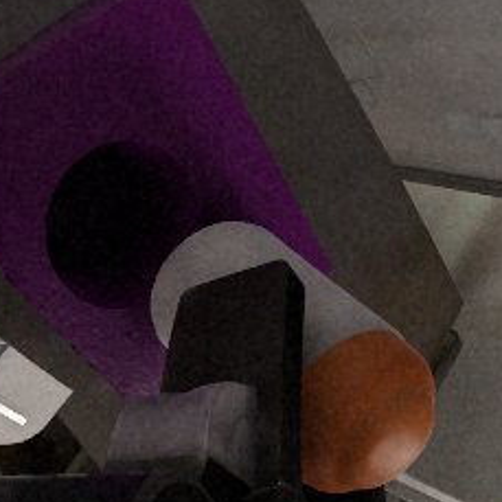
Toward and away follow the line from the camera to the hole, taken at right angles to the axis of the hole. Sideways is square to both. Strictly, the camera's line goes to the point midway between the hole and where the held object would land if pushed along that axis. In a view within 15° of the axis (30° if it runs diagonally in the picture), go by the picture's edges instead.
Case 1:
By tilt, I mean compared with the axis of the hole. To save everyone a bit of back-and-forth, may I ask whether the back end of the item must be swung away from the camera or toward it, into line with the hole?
Away
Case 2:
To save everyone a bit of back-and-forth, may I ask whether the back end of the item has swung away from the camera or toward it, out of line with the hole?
Toward
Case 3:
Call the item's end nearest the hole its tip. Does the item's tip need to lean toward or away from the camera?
It needs to lean toward the camera.
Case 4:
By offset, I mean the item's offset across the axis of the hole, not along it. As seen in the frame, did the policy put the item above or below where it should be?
Below
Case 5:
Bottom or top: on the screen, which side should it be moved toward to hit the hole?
top
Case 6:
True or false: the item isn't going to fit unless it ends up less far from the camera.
True
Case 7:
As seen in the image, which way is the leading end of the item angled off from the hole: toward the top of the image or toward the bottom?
top
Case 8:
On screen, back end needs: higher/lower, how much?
Higher, 12°
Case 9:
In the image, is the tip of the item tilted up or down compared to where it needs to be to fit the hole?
up
